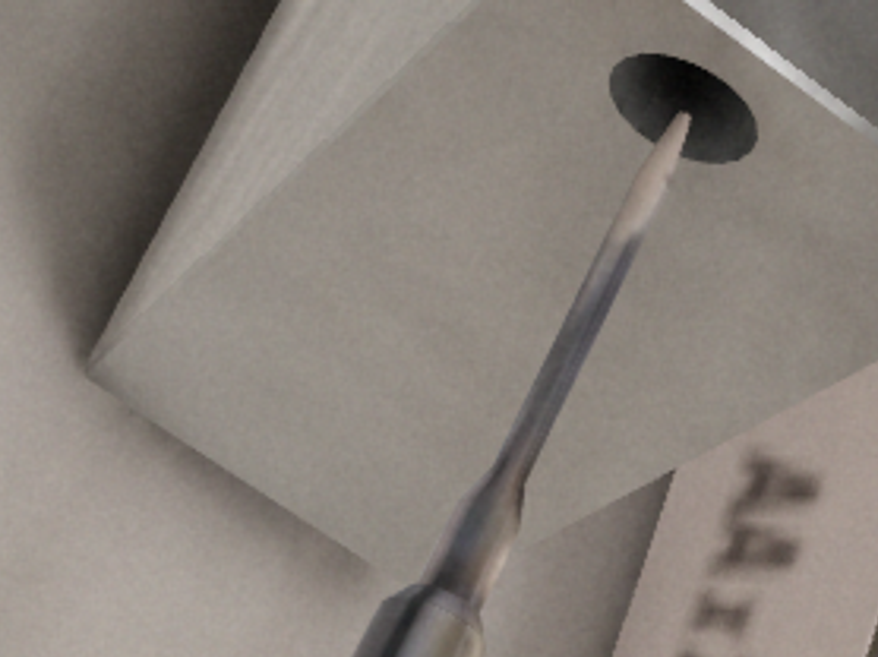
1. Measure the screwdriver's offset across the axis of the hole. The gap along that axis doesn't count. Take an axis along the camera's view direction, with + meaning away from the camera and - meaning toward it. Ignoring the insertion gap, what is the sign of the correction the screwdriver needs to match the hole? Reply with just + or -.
+
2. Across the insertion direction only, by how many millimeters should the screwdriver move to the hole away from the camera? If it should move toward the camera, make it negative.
+1.8 mm
